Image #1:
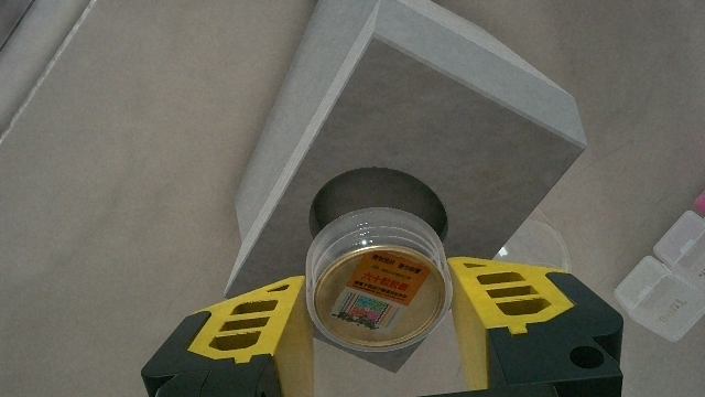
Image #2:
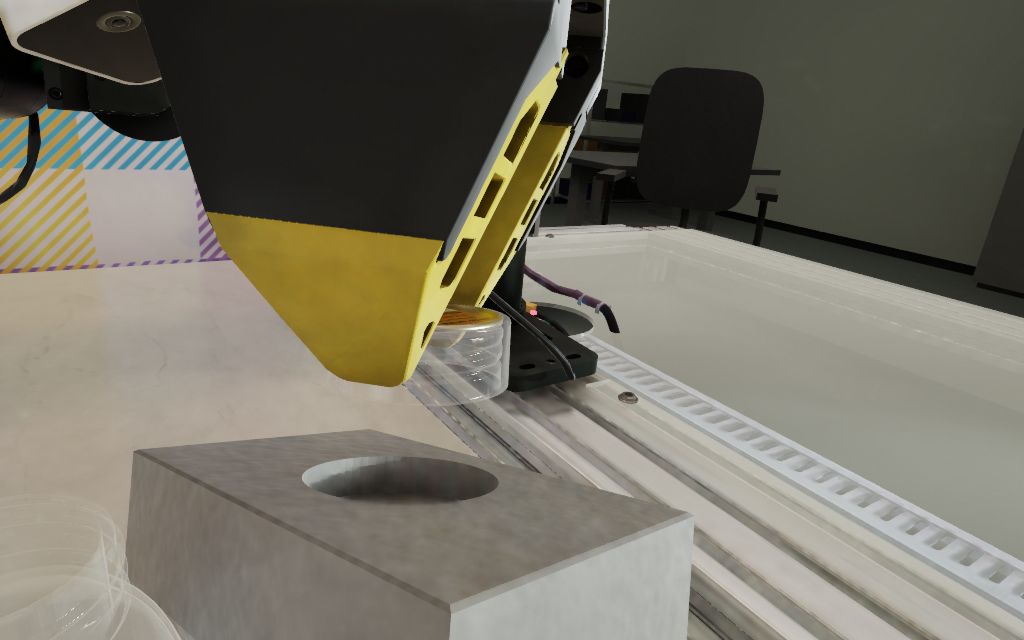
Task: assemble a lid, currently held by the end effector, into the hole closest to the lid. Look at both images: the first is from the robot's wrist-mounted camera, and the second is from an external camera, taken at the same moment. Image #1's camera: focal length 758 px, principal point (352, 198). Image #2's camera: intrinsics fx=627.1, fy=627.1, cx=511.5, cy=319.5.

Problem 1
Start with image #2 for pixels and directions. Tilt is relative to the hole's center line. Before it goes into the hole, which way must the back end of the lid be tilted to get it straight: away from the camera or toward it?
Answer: The back end must be tilted 9.6° away from the camera.
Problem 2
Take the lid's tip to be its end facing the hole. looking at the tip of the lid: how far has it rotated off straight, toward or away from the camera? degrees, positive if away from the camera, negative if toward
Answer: +9.6°
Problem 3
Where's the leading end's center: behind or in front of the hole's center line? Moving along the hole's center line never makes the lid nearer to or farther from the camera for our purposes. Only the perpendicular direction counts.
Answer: In front
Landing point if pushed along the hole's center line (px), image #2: (412, 479)
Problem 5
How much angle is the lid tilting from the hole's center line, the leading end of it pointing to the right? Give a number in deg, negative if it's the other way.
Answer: 2.0
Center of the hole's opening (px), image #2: (402, 476)
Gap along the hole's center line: 22 mm
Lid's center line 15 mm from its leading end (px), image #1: (380, 300)
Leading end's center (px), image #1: (375, 264)
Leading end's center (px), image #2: (419, 380)
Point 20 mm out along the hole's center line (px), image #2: (409, 386)
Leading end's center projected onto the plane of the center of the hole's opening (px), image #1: (381, 219)
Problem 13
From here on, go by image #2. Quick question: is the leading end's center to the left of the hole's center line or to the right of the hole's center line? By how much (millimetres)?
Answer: Right, 2 mm
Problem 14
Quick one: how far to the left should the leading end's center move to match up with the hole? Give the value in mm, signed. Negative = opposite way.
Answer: 2
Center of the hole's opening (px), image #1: (377, 226)
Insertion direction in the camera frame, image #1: [0.11, -0.57, 0.82]
